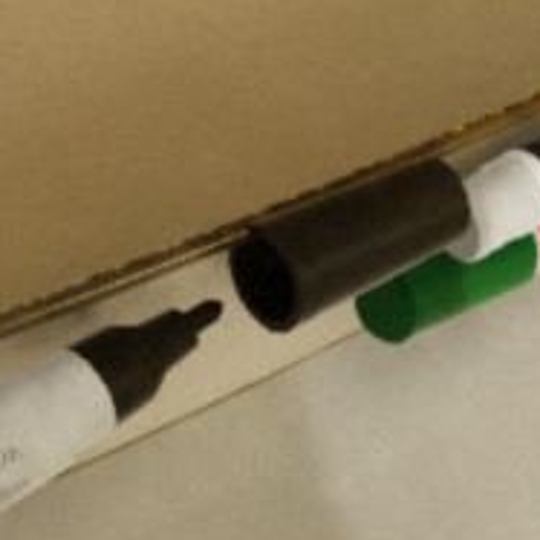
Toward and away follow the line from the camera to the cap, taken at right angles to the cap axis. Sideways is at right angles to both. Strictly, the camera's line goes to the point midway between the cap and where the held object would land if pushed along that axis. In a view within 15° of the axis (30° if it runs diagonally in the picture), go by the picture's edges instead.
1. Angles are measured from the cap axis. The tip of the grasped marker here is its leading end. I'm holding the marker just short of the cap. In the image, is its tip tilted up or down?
Up
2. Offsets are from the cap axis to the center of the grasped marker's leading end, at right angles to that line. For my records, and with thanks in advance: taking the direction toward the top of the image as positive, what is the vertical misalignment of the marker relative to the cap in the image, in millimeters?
-0.8 mm
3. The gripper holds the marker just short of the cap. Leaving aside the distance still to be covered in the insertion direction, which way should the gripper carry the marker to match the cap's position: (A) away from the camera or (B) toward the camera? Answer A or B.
B
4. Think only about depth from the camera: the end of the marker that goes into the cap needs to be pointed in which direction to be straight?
Toward the camera
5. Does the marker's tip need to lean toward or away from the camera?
It needs to lean toward the camera.
